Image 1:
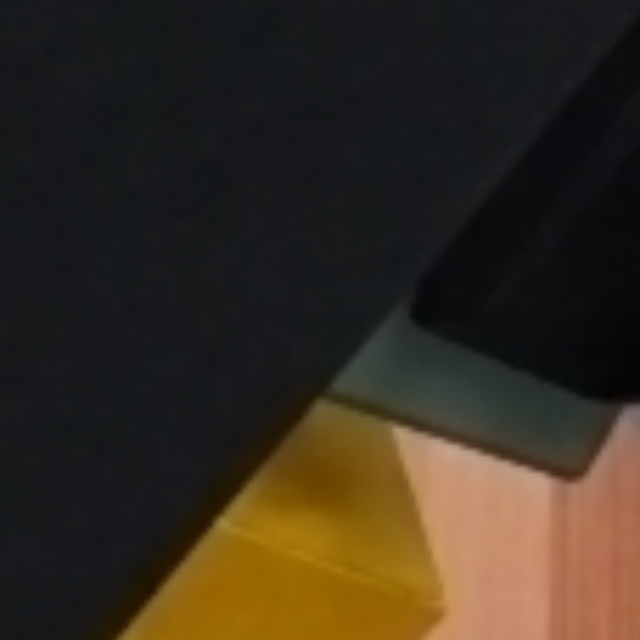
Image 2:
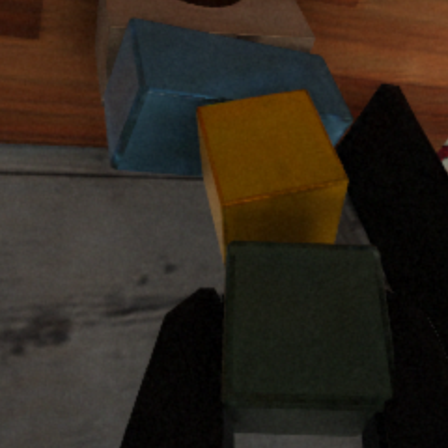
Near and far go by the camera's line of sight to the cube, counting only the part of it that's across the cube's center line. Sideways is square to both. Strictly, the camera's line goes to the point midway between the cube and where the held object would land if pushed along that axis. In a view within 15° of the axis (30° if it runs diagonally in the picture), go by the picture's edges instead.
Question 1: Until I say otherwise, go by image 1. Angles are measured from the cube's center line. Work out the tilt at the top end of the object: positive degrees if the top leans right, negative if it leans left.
-13°

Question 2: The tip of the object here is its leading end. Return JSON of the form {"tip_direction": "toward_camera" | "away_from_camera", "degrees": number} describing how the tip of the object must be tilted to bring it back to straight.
{"tip_direction": "away_from_camera", "degrees": 9}

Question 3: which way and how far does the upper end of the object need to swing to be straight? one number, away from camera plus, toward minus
-9°

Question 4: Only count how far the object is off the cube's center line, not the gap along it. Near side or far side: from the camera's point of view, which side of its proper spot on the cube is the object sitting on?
Far side

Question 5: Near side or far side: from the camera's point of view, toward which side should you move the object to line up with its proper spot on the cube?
Near side

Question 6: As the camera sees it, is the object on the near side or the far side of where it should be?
the far side
